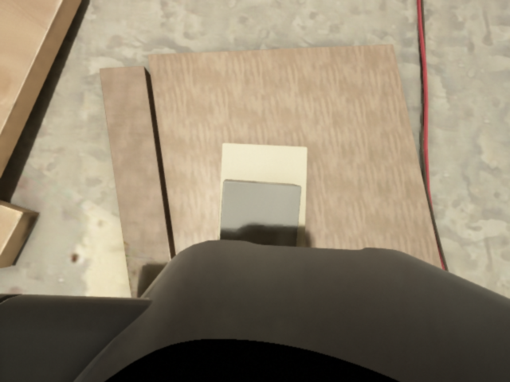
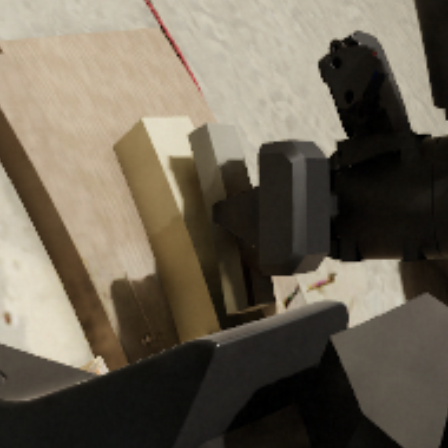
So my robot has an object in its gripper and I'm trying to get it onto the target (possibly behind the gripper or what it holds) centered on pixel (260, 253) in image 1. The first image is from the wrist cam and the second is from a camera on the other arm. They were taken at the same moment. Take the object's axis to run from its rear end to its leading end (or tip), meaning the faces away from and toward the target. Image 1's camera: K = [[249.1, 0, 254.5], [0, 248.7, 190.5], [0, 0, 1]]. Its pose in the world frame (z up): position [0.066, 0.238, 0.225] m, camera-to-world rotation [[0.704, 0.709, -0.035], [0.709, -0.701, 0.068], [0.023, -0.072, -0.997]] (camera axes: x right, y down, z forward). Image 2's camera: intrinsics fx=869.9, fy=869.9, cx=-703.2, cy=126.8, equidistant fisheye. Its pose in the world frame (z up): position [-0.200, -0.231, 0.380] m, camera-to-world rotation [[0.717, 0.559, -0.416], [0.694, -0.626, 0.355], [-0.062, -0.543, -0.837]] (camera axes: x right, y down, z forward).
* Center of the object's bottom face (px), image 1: (252, 270)
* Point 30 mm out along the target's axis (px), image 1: (263, 263)
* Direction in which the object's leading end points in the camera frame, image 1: [-0.09, -0.10, 0.99]
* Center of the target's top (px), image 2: (209, 221)
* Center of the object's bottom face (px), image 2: (223, 222)
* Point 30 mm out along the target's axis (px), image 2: (240, 196)
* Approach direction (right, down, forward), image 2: [0.06, 0.54, 0.84]
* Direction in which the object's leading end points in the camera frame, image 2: [-0.01, 0.40, 0.92]
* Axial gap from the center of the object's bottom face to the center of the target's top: 0.0136 m
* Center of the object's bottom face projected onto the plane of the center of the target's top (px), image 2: (209, 233)
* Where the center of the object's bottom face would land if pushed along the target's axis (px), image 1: (252, 265)
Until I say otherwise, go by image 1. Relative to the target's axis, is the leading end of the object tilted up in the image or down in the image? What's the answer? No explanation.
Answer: Up
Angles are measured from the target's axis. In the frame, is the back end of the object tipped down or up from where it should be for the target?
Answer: down
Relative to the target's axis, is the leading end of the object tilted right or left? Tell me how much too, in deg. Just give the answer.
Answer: 4° left
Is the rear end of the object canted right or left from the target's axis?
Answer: Right
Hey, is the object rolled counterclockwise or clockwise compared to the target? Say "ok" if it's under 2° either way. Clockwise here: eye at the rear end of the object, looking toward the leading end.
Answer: ok
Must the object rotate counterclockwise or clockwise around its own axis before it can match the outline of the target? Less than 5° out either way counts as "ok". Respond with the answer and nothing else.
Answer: ok
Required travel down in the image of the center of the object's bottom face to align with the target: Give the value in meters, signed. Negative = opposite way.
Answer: -0.0074
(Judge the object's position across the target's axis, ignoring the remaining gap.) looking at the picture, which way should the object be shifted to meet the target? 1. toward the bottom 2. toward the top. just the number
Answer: 2
